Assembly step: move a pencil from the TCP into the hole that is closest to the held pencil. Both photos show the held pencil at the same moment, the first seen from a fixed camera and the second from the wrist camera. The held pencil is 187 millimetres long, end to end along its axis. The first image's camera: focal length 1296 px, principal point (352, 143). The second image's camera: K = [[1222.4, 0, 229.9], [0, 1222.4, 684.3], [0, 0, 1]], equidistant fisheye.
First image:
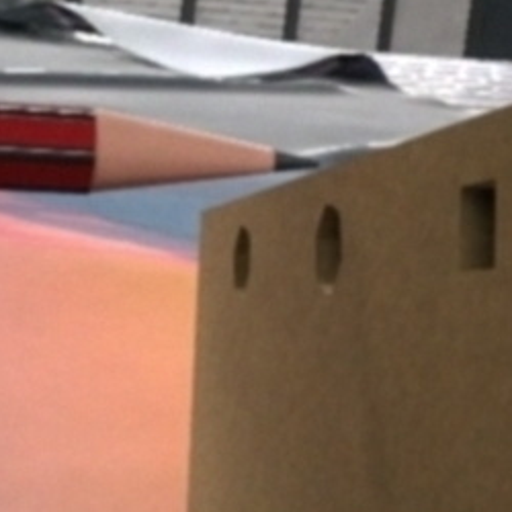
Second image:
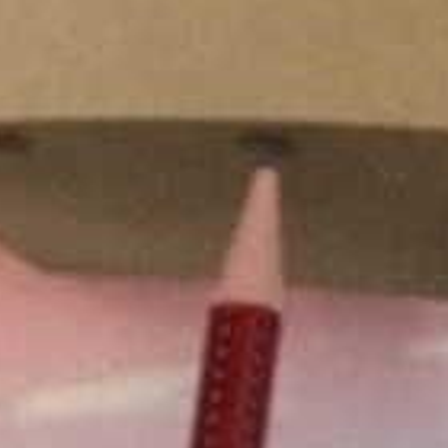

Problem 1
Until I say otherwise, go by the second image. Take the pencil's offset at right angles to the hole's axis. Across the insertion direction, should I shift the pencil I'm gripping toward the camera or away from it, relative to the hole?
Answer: I should shift it away from the camera.
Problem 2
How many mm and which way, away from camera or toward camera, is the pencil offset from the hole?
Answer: 7.3 mm toward the camera.
